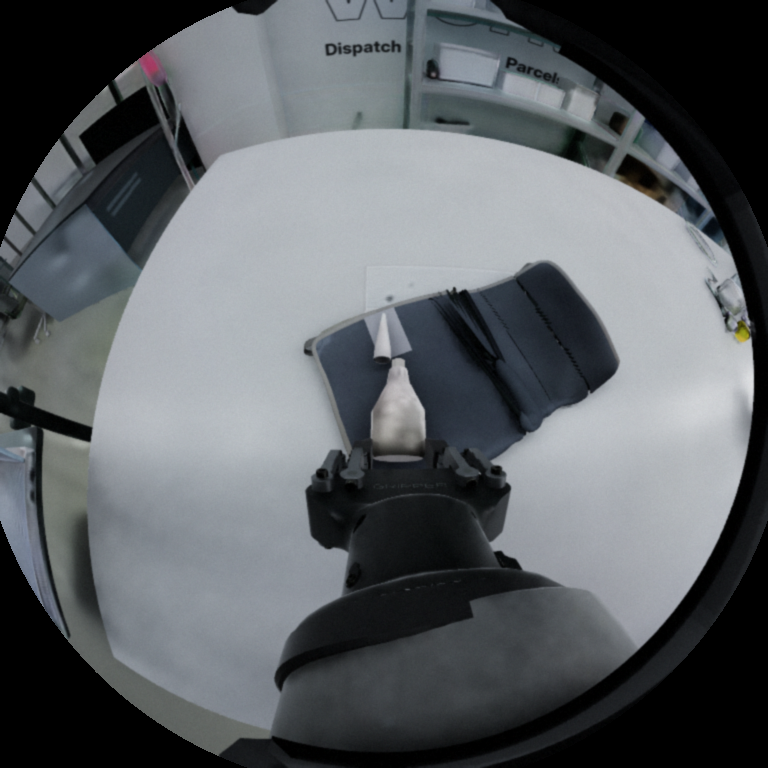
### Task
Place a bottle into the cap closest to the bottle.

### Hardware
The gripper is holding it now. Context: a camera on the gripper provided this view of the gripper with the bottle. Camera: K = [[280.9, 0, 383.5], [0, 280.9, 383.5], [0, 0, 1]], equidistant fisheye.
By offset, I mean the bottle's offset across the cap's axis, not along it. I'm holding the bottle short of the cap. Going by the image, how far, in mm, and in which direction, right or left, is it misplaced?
14.3 mm, right
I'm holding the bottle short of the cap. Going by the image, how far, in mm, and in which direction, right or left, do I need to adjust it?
14.3 mm, left
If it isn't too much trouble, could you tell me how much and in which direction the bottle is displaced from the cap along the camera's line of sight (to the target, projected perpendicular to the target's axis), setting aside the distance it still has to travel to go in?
4.2 mm toward the camera
